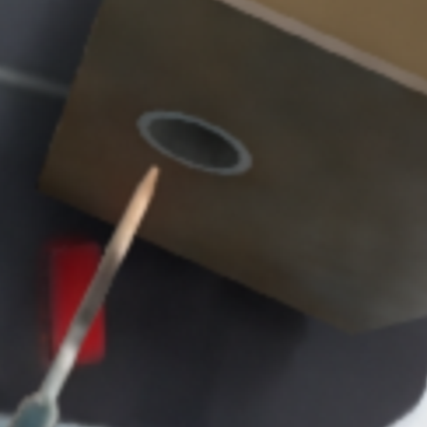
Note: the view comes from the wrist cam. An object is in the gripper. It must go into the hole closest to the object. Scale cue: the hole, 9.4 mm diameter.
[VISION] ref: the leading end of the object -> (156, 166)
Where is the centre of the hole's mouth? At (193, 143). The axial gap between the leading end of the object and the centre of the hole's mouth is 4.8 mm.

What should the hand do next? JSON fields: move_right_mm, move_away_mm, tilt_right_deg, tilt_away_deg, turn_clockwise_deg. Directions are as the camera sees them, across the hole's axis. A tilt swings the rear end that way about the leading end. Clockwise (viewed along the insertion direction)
{"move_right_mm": 2.3, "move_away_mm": 4.0, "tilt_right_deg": 0, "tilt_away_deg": -4, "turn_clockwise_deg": 0}
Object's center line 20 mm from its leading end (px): (63, 362)
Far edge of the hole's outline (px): (185, 160)
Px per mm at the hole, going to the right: 10.3
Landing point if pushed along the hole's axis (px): (178, 119)
